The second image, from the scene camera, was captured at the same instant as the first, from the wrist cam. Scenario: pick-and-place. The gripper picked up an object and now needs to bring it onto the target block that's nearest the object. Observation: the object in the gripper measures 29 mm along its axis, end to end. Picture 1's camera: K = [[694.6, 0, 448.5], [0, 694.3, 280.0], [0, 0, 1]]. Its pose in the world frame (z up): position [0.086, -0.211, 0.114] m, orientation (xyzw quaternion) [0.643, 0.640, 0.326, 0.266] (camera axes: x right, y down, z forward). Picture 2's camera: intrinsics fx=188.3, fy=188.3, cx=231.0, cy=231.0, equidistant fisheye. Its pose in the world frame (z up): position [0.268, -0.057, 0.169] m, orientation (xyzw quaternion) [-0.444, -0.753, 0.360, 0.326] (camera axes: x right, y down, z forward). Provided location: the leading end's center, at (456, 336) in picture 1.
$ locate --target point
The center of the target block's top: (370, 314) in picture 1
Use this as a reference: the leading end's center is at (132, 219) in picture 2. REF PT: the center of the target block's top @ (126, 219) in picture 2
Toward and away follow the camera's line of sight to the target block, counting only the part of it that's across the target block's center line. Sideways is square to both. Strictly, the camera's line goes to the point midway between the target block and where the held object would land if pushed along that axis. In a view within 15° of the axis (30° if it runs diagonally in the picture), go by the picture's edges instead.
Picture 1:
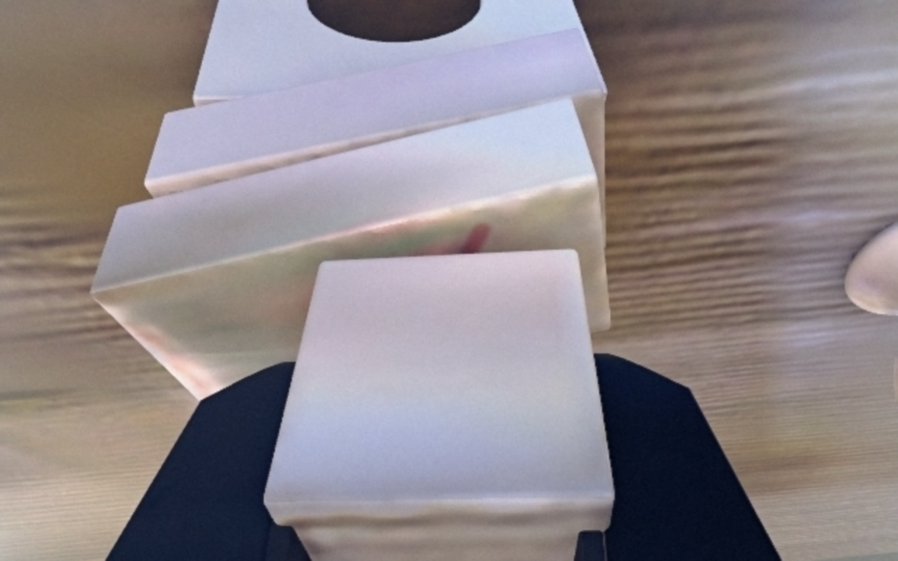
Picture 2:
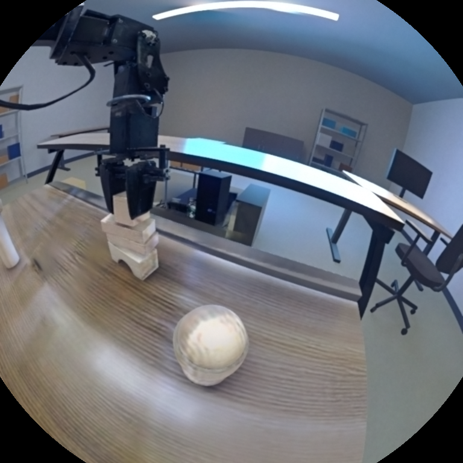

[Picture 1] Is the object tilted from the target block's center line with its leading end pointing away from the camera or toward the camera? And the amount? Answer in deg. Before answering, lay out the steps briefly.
Leading end at (456, 336)
20 mm back along its center line: (451, 484)
If it were straight, that would be at (472, 492)
The difference has a component of 7.0 px toward the camera
At about 4.07 px/mm, that's 7.0 / 4.07 = 1.7 mm
Its tail end leans asin(1.7 / 20) = 5° that way, so its leading end points away from the camera
Answer: 5 degrees away
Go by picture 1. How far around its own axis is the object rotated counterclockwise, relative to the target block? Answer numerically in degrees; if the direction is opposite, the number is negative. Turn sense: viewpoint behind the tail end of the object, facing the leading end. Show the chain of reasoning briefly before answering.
Across its leading end, its midline runs from (342, 340) to (573, 332)
Matched to the target block, that would run from (346, 350) to (572, 321)
So it's rolled about 8° clockwise
Answer: -8
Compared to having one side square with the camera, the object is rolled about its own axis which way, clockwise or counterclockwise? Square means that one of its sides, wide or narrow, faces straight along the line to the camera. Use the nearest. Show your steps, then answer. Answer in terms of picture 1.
Across its leading end, its midline runs from (342, 340) to (573, 332)
Square to the camera, that would run from (340, 332) to (572, 340)
So it's rolled about 6° counterclockwise
Answer: counterclockwise
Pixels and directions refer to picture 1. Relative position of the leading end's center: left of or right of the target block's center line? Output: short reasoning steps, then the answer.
Leading end at (456, 336), target block at (370, 314)
Gap along the axis ≈ 4.1 mm
Pushed straight on, it lands at (453, 310)
Its miss has a component of 82.9 px right
Scale that way ≈ 7.94 px/mm
Offset = 82.9 / 7.94 = 10.4 mm
Answer: right
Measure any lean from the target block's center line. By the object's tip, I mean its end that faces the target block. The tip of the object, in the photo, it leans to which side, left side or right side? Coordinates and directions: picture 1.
right
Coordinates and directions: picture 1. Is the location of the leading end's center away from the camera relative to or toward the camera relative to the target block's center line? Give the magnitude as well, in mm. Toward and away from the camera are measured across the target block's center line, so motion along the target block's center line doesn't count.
0.0 mm
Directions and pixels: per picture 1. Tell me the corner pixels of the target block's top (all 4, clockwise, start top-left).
(83, 294), (599, 176), (613, 332), (207, 413)
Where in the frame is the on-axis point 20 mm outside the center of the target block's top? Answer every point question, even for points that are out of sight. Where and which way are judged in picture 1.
(371, 462)
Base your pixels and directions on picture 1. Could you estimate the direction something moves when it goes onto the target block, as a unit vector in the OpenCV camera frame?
[-0.08, -0.76, 0.65]
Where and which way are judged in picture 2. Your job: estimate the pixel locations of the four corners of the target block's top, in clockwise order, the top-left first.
(100, 220), (115, 209), (155, 219), (142, 232)
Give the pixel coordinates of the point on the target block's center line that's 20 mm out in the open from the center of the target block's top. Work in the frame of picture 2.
(125, 203)
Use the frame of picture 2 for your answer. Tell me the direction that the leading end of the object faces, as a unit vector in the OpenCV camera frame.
[-0.10, 0.90, 0.43]
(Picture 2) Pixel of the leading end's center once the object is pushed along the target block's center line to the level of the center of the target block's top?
(132, 222)
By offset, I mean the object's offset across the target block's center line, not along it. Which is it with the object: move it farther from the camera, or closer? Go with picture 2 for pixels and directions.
Move it farther from the camera, 8.3 mm.
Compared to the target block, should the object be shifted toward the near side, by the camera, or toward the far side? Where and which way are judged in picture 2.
Toward the far side, 8.3 mm.
